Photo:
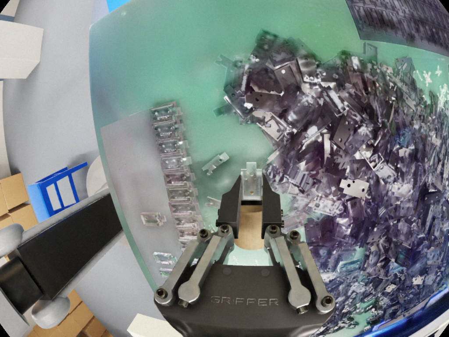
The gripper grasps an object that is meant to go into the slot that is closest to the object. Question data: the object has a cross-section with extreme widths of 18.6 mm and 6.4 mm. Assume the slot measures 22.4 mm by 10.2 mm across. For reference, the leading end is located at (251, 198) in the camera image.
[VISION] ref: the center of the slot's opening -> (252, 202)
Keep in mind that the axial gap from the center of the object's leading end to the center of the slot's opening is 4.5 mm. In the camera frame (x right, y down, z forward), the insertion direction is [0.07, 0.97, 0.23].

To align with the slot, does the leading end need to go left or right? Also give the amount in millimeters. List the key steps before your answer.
Leading end at (251, 198), slot at (252, 202)
Gap along the axis ≈ 4.5 mm
Pushed straight in, it lands at (251, 202)
Its miss has a component of 0.2 px left
Scale that way ≈ 1.03 px/mm
Offset = 0.2 / 1.03 = 0.2 mm
Answer: 0.2 mm right

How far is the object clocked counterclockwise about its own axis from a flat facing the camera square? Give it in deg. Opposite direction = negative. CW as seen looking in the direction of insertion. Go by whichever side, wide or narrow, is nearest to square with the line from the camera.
-3

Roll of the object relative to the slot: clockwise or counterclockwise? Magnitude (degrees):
1° clockwise

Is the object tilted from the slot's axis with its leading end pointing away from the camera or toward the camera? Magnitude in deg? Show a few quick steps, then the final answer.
If it were straight, the object would be seen about 67° from end-on
It's seen about 50° from end-on
Its back end leans 67 - 50 = 17° toward the camera, so its leading end points away from the camera
Answer: 17° away

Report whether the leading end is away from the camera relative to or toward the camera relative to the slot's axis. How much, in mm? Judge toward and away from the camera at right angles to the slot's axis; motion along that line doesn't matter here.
Hard to tell from this view: probably between 2.0 mm toward and 9.0 mm away. A closer look or another angle would help.

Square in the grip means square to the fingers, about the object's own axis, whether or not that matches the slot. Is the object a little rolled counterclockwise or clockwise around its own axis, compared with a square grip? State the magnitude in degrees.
2° clockwise
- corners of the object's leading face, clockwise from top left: (242, 196), (261, 196), (261, 200), (241, 200)
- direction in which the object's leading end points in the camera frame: [0.09, 0.86, 0.50]
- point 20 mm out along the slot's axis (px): (251, 183)
